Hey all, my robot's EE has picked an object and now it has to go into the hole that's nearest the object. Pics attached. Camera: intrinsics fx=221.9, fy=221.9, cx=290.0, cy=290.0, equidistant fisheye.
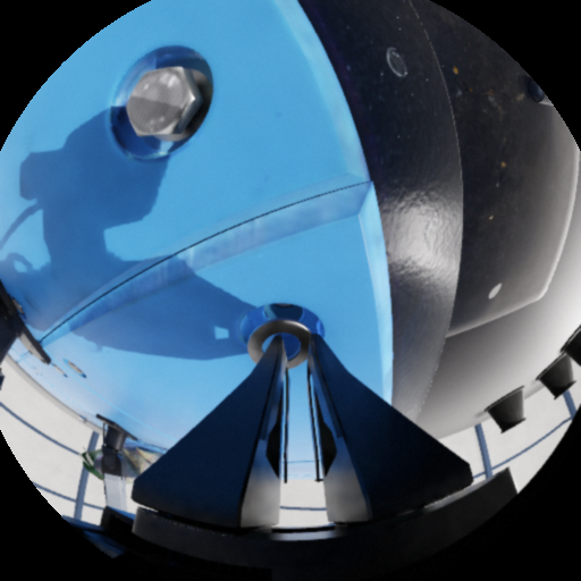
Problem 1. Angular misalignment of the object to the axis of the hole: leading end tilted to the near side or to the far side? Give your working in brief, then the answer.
Leading end at [280, 344]
10 mm back along its center line: [283, 359]
If it were straight, that would be at [279, 363]
The difference has a component of 2.9 px to the near side
At about 1.26 px/mm, that's 2.9 / 1.26 = 2.3 mm
Its rear end leans asin(2.3 / 10) = 13° that way, so its leading end points to the far side
So: Far side
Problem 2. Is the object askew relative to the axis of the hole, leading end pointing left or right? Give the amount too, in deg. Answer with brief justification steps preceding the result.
Leading end at [280, 344]
10 mm back along its center line: [283, 359]
If it were straight, that would be at [279, 363]
The difference has a component of 3.5 px right
At about 2.36 px/mm, that's 3.5 / 2.36 = 1.5 mm
Its rear end leans asin(1.5 / 10) = 9° that way, so its leading end points left
So: Left, 9°
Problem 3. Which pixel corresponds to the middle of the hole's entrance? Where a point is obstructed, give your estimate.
[282, 334]
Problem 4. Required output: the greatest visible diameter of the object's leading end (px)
66 px
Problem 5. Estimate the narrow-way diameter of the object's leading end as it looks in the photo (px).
50 px
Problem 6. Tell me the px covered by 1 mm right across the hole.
2.1
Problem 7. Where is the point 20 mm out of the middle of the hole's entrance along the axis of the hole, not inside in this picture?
[280, 370]
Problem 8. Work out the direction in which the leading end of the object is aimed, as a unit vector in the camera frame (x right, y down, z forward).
[-0.15, -0.43, 0.89]
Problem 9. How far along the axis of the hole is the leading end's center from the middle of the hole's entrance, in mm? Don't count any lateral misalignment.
6.5 mm
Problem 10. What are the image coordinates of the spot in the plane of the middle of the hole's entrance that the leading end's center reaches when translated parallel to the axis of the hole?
[281, 334]
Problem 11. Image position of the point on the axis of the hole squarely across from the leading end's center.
[281, 345]
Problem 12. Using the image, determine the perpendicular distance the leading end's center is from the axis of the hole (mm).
0.6 mm
